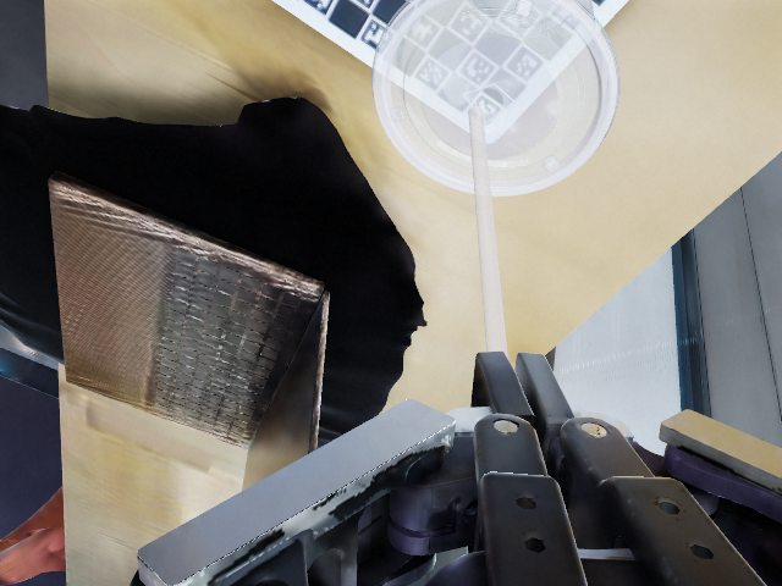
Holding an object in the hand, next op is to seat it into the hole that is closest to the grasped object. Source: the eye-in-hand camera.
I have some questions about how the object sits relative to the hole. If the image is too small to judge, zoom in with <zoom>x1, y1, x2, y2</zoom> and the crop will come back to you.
<zoom>400, 50, 530, 180</zoom>
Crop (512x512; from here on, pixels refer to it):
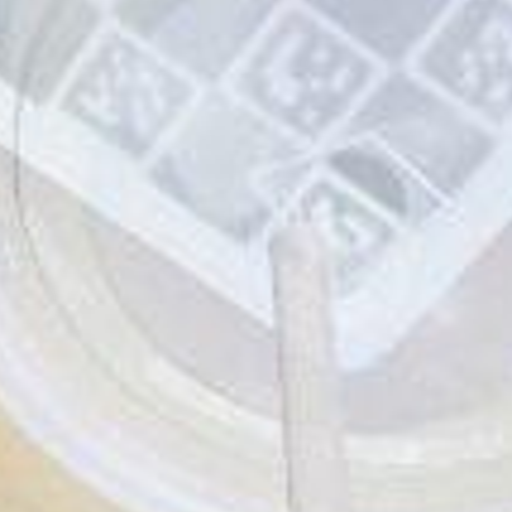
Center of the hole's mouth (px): [339, 210]
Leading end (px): [297, 246]
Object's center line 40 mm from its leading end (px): [319, 490]
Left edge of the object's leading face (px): [268, 242]
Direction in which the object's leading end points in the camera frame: [0.04, -0.75, 0.66]
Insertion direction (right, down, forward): [0.23, -0.73, 0.64]
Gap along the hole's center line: 6.4 mm
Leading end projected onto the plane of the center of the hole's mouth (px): [306, 212]
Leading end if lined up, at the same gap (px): [331, 244]
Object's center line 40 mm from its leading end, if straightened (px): [234, 481]
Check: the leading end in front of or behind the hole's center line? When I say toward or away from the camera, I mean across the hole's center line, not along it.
Behind
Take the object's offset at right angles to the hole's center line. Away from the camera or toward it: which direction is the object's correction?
Toward the camera.
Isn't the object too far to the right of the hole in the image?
No
